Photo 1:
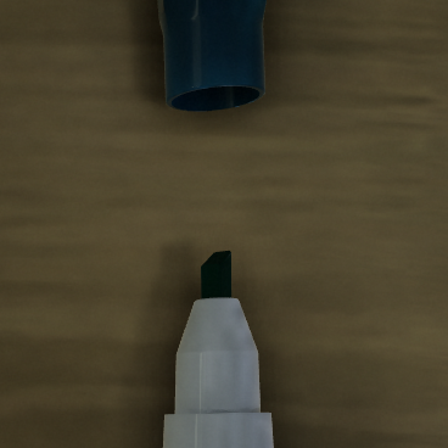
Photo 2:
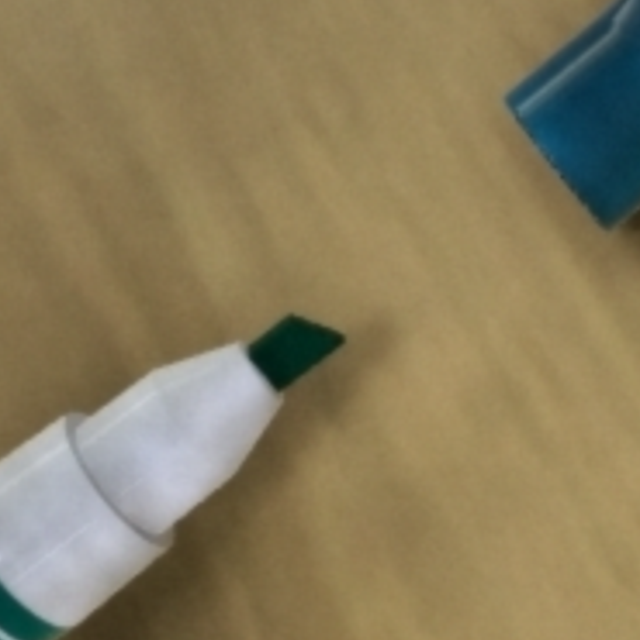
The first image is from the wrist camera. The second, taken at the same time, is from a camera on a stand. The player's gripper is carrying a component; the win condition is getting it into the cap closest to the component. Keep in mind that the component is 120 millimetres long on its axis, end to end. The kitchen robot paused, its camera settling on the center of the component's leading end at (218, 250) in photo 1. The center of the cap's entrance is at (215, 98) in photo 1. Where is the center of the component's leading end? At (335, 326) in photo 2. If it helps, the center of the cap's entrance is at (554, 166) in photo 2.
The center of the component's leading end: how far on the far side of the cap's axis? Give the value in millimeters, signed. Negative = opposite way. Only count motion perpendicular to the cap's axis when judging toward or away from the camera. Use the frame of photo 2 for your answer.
-0.8
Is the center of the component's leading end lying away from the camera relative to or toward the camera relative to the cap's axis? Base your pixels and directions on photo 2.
Toward
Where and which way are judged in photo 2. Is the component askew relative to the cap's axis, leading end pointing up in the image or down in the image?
Down
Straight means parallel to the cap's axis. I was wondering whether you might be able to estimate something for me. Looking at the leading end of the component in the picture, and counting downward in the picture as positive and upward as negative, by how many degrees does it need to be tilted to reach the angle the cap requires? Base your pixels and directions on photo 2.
-2°
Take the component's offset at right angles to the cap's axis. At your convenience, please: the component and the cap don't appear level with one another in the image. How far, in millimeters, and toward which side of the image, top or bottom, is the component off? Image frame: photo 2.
Toward the top, 1.4 mm
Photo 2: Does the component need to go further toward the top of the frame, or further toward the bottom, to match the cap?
Further toward the bottom
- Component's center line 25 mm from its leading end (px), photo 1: (219, 416)
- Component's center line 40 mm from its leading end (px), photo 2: (6, 578)
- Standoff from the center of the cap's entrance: 22.7 mm
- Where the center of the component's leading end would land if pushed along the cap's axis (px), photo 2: (544, 153)
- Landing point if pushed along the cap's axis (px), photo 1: (212, 96)
